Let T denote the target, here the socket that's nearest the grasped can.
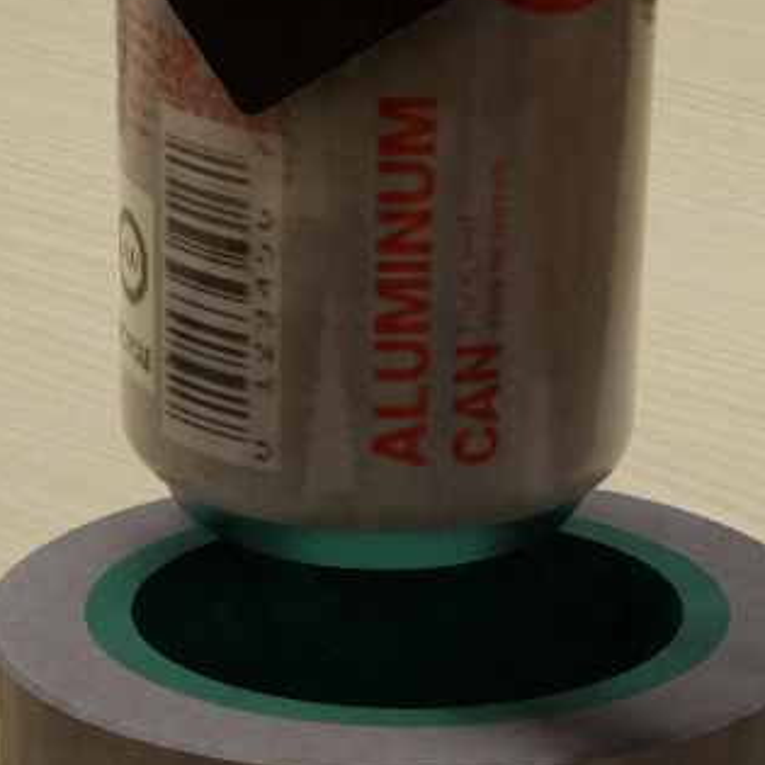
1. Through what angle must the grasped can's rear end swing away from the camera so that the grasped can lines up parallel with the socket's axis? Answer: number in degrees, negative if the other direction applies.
4.0
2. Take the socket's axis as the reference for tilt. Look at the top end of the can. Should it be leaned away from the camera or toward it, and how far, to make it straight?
Away from the camera, 4.0 degrees
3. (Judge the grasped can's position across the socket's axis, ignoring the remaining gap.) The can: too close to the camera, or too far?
Too far
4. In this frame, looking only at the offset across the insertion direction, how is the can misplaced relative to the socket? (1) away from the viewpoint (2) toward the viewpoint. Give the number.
1
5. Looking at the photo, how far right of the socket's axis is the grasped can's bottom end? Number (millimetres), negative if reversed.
-3.6
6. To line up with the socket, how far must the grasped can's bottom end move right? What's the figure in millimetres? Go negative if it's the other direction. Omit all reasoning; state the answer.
3.6
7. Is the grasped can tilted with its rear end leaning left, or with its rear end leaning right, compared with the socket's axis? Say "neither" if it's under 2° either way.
neither
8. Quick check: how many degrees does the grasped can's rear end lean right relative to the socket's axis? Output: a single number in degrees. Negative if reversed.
1.4
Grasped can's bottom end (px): (375, 488)
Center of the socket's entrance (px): (407, 606)
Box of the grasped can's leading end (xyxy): [166, 409, 584, 574]
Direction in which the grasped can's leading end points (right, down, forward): [-0.04, 0.87, 0.50]
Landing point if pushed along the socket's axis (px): (375, 553)
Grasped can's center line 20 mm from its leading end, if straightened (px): (375, 316)
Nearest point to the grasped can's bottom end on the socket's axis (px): (408, 539)
